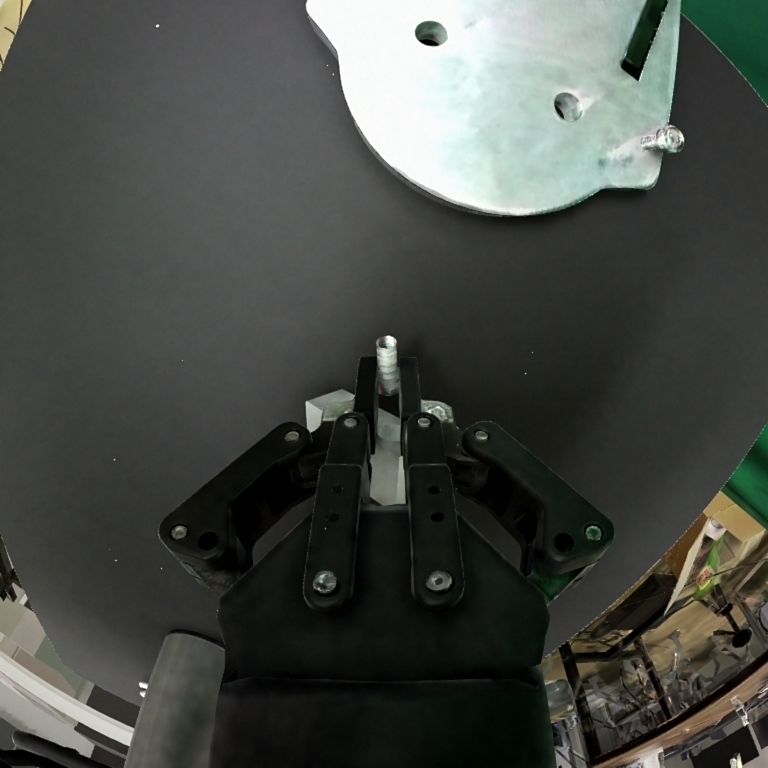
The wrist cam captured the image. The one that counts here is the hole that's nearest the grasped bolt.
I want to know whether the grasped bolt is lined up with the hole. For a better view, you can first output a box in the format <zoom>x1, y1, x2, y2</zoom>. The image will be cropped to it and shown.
<zoom>280, 280, 460, 460</zoom>
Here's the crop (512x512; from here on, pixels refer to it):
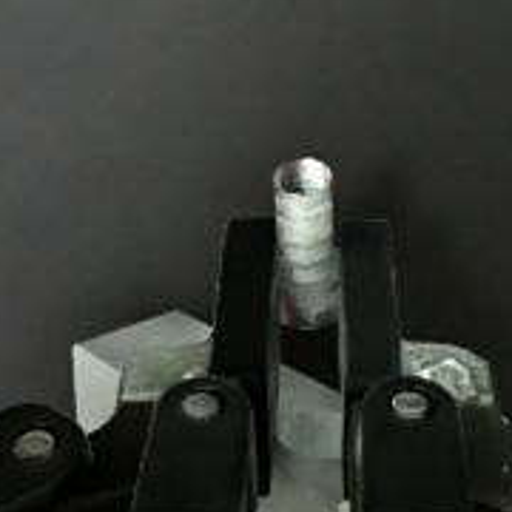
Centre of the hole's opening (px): [322, 433]
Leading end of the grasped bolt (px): [307, 302]
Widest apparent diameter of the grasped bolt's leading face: 84 px
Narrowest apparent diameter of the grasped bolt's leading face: 59 px
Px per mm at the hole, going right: 6.3
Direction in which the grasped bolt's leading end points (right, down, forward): [0.04, 0.72, 0.70]
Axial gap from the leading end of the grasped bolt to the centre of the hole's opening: 21.7 mm
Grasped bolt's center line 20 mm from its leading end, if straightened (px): [313, 177]
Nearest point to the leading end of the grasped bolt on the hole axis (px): [329, 309]
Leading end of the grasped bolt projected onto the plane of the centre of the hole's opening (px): [302, 426]
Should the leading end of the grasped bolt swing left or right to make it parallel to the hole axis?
Left
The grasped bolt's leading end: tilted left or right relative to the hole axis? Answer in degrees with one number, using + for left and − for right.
-3
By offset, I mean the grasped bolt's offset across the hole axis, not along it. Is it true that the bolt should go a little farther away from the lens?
No
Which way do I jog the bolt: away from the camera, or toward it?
toward
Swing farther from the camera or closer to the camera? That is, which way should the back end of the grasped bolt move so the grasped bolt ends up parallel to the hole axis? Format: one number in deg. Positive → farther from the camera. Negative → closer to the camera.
20
